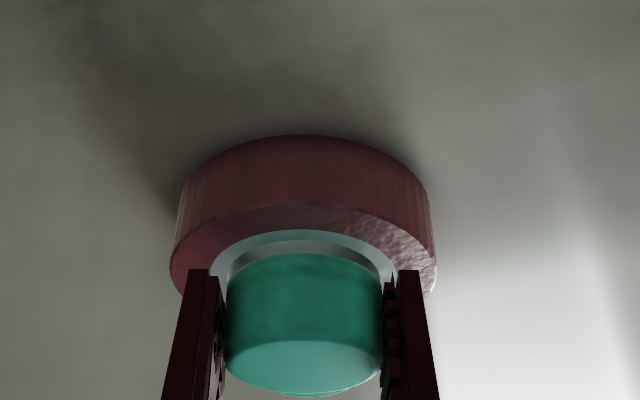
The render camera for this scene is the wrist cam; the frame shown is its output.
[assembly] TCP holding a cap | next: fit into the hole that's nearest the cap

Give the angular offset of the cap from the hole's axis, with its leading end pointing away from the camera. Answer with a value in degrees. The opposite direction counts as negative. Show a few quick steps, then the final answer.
Leading end at [304, 292]
10 mm back along its center line: [303, 335]
If it were straight, that would be at [303, 334]
The difference has a component of 0.8 px farther from the camera
At about 2.13 px/mm, that's 0.8 / 2.13 = 0.4 mm
Its rear end leans asin(0.4 / 10) = 2° that way, so its leading end points closer to the camera
So: -2
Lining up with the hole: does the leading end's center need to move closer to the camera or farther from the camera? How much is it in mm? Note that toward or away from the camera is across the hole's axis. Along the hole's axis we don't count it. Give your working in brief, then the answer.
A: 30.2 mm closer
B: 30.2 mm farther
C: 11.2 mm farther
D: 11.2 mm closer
Leading end at [304, 292], hole at [303, 282]
Gap along the axis ≈ 8.8 mm
Pushed straight in, it lands at [305, 257]
Its miss has a component of 25.1 px closer to the camera
Scale that way ≈ 2.25 px/mm
Offset = 25.1 / 2.25 = 11.2 mm
So: C
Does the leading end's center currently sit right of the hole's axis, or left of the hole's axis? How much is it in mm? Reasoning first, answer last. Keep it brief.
Leading end at [304, 292], hole at [303, 282]
Gap along the axis ≈ 8.8 mm
Pushed straight in, it lands at [305, 257]
Its miss has a component of 1.2 px right
Scale that way ≈ 4.35 px/mm
Offset = 1.2 / 4.35 = 0.3 mm
So: right, 0.3 mm
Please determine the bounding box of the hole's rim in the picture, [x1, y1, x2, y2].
[226, 240, 379, 317]
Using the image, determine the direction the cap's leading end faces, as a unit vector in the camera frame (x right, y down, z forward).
[0.00, -0.82, 0.57]
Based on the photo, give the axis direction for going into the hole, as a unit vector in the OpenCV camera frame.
[0.01, -0.80, 0.60]
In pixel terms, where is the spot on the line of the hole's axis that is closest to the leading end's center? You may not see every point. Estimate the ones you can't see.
[302, 316]
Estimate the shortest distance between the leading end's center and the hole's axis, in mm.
11.1 mm
